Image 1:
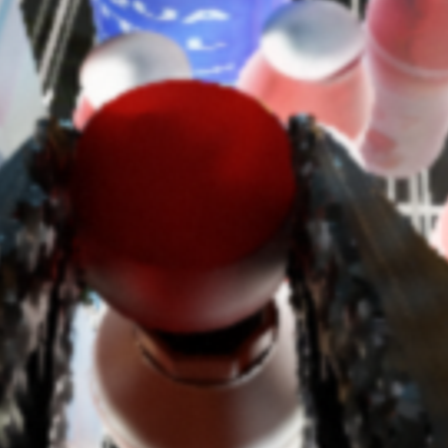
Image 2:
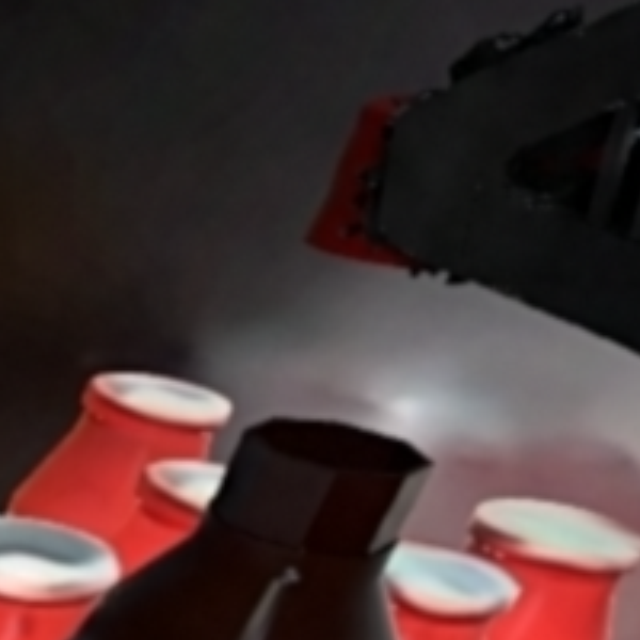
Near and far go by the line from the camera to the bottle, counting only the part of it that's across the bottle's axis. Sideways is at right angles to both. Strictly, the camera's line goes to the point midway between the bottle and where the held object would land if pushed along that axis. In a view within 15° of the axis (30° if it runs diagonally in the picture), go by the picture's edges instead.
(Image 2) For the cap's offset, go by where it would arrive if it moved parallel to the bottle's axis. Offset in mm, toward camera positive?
2.2 mm
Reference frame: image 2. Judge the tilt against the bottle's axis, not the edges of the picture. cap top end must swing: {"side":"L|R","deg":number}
{"side":"R","deg":3.5}
